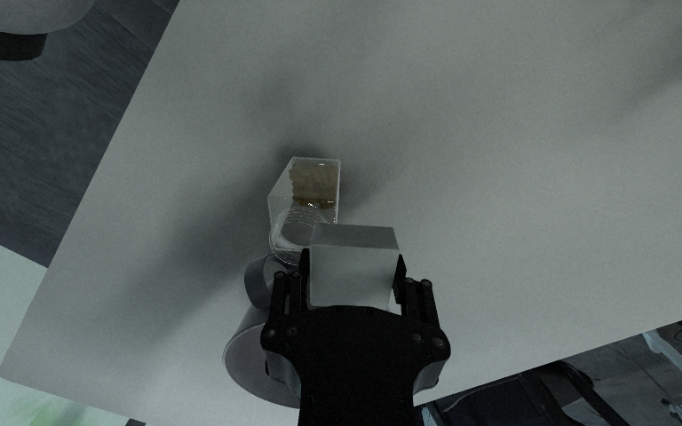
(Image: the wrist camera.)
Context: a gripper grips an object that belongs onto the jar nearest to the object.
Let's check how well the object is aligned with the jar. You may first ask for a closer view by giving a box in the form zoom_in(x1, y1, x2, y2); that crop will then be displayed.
zoom_in(230, 140, 480, 390)
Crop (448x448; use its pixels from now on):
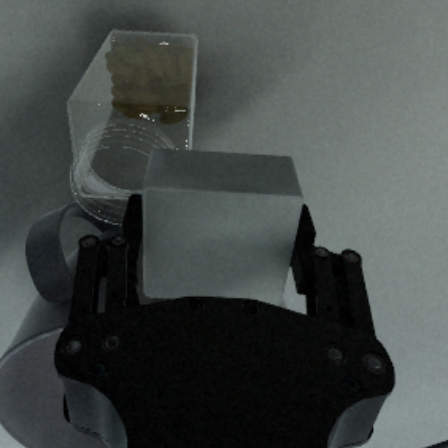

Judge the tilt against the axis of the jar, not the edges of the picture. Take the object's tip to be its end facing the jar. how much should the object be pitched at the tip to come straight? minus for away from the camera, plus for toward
+3°

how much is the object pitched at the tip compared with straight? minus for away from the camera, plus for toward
-3°

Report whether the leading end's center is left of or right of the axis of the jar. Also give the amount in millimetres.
42.1 mm right

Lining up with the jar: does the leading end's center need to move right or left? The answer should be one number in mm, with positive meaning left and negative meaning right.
42.1

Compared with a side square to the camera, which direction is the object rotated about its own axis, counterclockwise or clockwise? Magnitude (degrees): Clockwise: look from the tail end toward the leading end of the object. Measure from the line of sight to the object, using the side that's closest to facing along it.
4° clockwise

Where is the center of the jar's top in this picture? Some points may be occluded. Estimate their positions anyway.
(121,187)

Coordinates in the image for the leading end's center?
(217,207)

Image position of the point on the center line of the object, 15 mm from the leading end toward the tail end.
(217,231)

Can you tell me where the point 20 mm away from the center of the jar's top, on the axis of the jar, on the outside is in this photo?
(112,220)

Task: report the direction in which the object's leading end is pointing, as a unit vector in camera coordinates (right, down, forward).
[0.03, -0.49, 0.87]

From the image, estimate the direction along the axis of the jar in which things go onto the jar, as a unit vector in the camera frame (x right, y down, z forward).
[0.03, -0.53, 0.85]

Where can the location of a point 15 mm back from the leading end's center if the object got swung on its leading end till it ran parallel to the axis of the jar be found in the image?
(217,233)

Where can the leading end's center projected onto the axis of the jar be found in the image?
(120,194)
